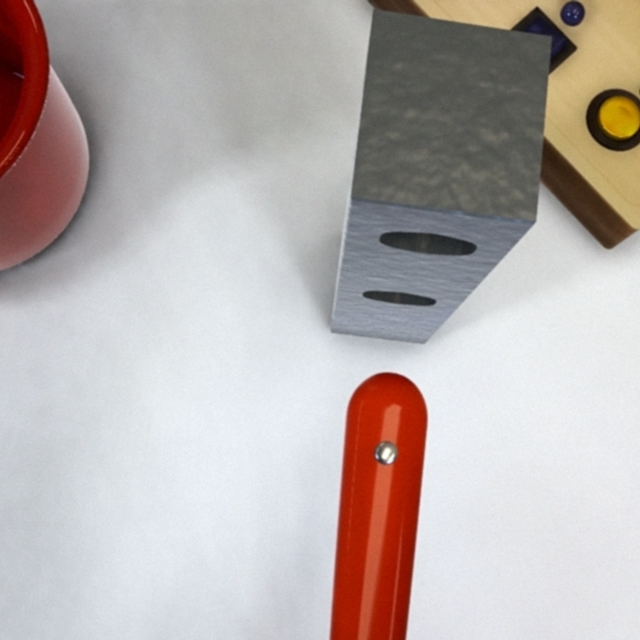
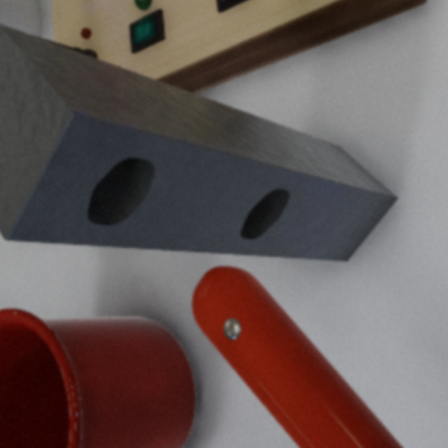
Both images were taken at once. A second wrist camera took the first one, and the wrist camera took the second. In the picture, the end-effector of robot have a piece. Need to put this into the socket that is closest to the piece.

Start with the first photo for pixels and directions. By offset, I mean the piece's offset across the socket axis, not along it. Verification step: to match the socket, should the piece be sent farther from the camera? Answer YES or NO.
NO
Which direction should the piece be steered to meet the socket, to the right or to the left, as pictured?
It should be steered to the right.
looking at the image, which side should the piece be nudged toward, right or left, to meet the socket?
right
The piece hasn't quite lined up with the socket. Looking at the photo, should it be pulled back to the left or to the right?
It should be pulled back to the right.
